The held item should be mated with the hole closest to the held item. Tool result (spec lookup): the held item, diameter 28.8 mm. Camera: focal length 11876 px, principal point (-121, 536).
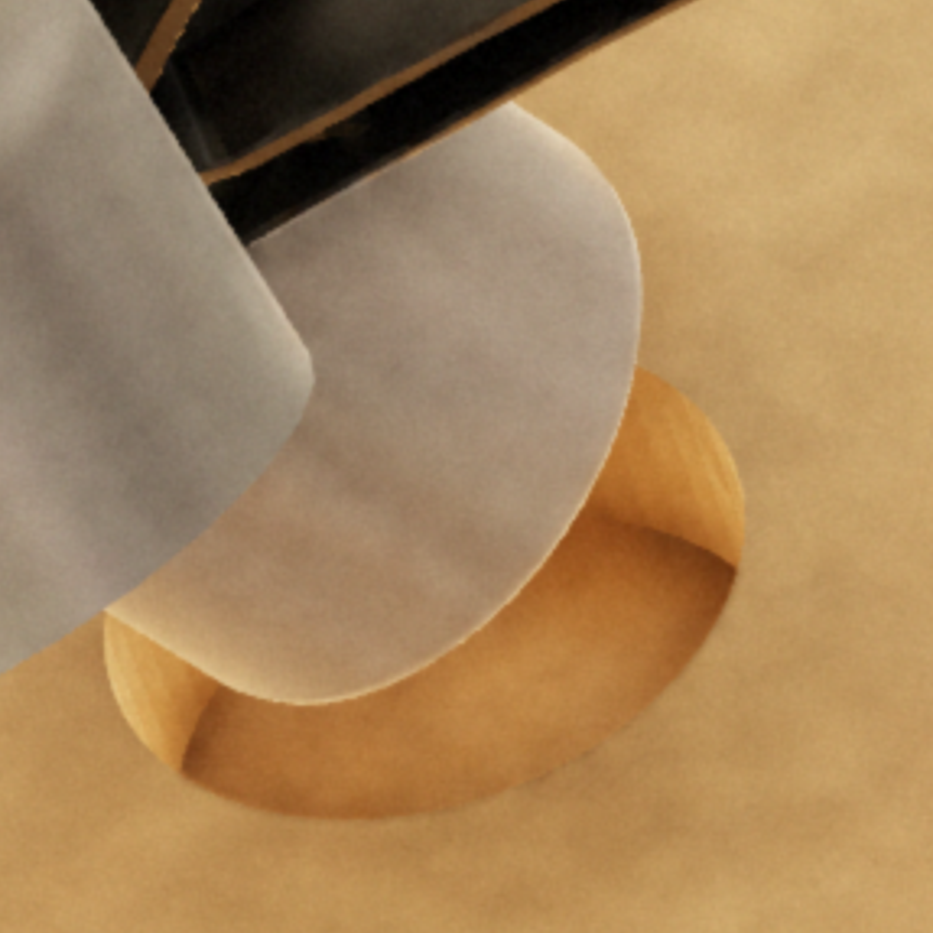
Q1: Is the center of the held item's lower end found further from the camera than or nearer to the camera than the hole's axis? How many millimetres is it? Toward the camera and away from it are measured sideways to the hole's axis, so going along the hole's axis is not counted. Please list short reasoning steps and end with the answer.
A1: Leading end at (417, 426), hole at (422, 574)
Gap along the axis ≈ 8.3 mm
Pushed straight in, it lands at (463, 554)
Its miss has a component of 5.3 px further from the camera
Scale that way ≈ 15.08 px/mm
Offset = 5.3 / 15.08 = 0.4 mm
Final answer: 0.4 mm further

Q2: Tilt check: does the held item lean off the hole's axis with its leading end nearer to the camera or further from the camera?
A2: Further

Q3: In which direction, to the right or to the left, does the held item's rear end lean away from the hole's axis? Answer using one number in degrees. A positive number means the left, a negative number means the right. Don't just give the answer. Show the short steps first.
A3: Leading end at (417, 426)
10 mm back along its center line: (267, 329)
If it were straight, that would be at (360, 270)
The difference has a component of 108.1 px to the left
At about 22.58 px/mm, that's 108.1 / 22.58 = 4.8 mm
Its rear end leans asin(4.8 / 10) = 29° that way, so its leading end points to the right
Final answer: 29
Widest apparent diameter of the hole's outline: 662 px
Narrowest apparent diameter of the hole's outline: 451 px
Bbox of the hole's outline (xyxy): [104, 338, 745, 819]
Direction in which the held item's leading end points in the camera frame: [0.69, 0.42, 0.58]
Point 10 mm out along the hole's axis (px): (366, 421)
